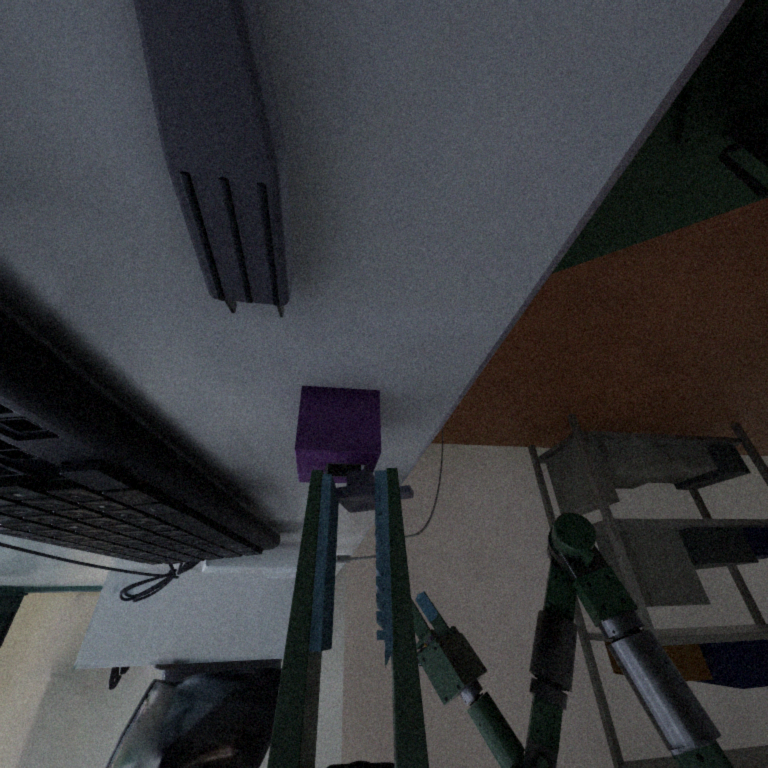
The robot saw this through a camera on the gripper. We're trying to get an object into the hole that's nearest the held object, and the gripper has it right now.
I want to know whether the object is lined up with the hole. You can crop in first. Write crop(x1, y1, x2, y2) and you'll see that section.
crop(310, 430, 450, 570)
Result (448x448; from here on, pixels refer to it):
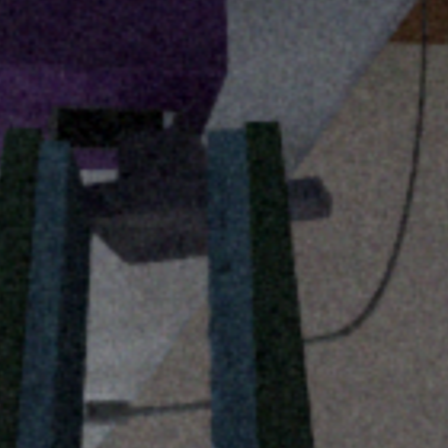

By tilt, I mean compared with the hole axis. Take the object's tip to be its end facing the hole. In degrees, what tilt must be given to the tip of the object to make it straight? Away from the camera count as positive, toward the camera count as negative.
-6°

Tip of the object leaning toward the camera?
No

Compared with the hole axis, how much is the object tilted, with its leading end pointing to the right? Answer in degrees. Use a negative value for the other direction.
+1

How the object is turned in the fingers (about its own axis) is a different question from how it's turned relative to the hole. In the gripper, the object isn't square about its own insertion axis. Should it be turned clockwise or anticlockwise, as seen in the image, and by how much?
clockwise, 15°

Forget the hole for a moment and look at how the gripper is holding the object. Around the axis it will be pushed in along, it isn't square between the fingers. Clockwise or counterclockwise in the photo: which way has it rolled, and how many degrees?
counterclockwise, 15 degrees

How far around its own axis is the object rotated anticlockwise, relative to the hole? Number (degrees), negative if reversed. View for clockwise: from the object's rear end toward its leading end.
+24

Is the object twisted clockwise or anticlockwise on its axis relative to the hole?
anticlockwise

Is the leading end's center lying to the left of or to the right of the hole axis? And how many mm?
right, 6.3 mm

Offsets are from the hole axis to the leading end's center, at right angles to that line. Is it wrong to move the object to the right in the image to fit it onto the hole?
Yes

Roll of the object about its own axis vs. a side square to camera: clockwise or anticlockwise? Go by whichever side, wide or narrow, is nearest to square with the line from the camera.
anticlockwise

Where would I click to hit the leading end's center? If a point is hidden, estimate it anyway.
(165, 144)

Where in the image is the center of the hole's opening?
(113, 129)

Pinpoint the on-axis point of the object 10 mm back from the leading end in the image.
(164, 225)

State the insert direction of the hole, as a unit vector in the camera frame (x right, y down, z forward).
[-0.03, -0.84, 0.54]

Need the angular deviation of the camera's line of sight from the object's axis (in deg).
65 deg

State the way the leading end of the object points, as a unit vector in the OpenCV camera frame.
[-0.03, -0.78, 0.63]

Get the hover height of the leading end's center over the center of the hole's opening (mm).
1.8 mm

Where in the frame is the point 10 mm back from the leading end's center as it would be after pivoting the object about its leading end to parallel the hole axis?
(164, 228)
